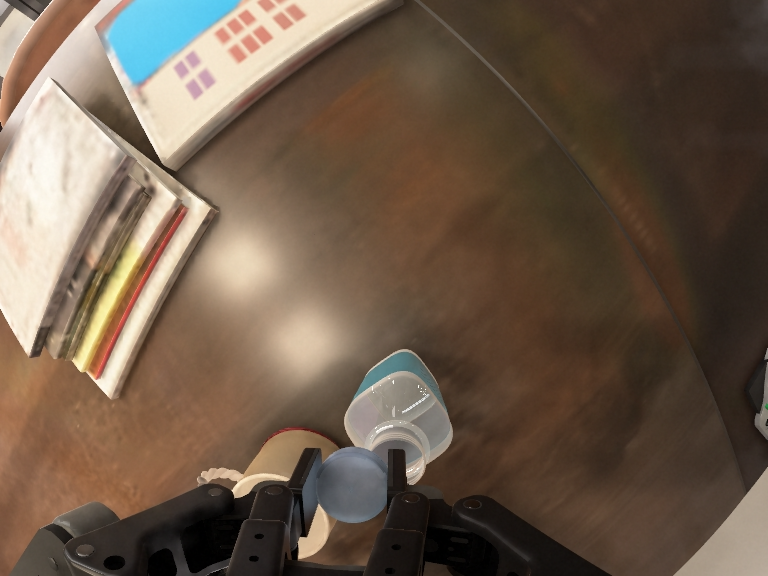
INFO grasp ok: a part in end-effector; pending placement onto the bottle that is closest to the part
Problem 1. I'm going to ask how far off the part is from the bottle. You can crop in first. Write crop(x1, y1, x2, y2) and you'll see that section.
crop(260, 366, 470, 576)
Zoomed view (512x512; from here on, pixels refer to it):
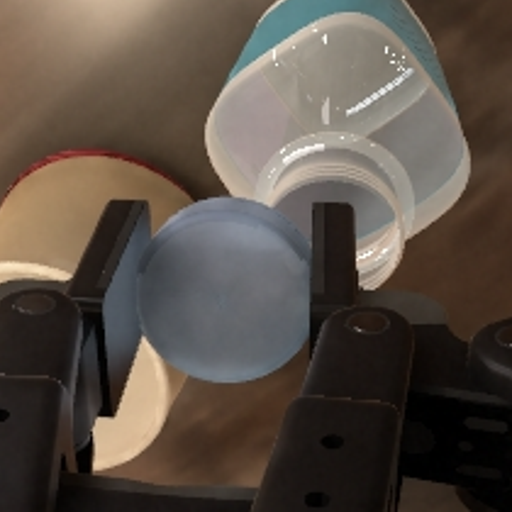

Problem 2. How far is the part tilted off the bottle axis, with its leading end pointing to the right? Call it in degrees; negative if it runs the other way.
-1

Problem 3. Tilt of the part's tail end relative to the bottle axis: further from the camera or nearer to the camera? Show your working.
If it were straight, the part would be seen about 29° from end-on
It's seen about 14° from end-on
Its tail end leans 29 - 14 = 15° nearer to the camera, so its leading end points further from the camera
Answer: nearer

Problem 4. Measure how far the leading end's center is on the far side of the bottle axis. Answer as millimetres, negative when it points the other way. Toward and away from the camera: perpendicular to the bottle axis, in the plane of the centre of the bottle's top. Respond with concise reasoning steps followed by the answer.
Leading end at [230, 279], bottle at [331, 241]
Gap along the axis ≈ 8.5 mm
Pushed straight on, it lands at [236, 258]
Its miss has a component of 34.1 px further from the camera
Scale that way ≈ 4.71 px/mm
Offset = 34.1 / 4.71 = 7.2 mm
Answer: 7.2
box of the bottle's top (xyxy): [258, 175, 404, 303]
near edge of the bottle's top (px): [344, 175]
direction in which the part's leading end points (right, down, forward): [0.00, 0.27, 0.96]
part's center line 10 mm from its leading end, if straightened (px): [222, 305]
